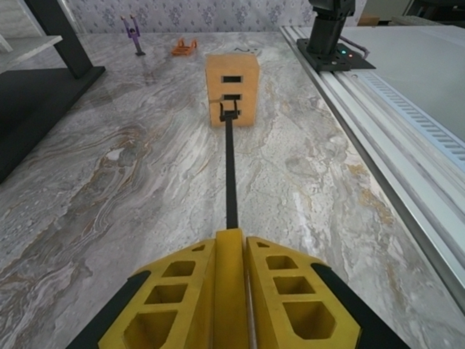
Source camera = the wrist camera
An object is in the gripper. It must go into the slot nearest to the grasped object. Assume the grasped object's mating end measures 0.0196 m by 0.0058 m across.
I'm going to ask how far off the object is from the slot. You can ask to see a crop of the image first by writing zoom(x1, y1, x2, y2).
zoom(190, 60, 290, 160)
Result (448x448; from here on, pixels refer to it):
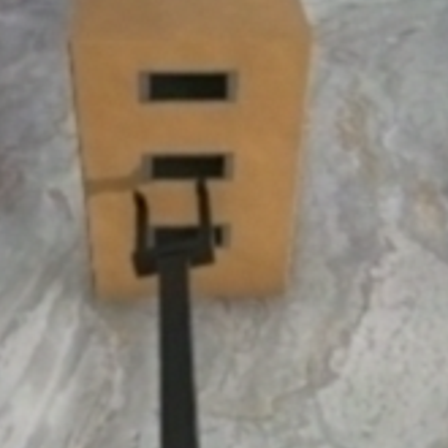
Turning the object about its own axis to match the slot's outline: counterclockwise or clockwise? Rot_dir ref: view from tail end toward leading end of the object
Clockwise
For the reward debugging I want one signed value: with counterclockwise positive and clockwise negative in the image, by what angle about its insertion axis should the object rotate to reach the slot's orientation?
-11°
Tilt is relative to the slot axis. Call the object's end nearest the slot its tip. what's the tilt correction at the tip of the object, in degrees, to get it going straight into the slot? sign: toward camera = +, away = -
+2°
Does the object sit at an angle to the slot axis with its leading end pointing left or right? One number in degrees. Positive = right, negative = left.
0
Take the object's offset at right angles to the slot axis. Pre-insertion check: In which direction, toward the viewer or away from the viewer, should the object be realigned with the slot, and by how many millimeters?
Toward the viewer, 1.2 mm
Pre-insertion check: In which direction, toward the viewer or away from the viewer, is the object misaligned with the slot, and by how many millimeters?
Away from the viewer, 1.2 mm
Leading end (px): x=171, y=193
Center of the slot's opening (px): x=187, y=167
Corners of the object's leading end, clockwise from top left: x=133, y=190, x=205, y=174, x=209, y=195, x=138, y=210
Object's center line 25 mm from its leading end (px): x=173, y=241
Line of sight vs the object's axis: 26 deg
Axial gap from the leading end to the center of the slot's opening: 11.1 mm
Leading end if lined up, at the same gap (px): x=189, y=187
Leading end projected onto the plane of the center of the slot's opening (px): x=170, y=172
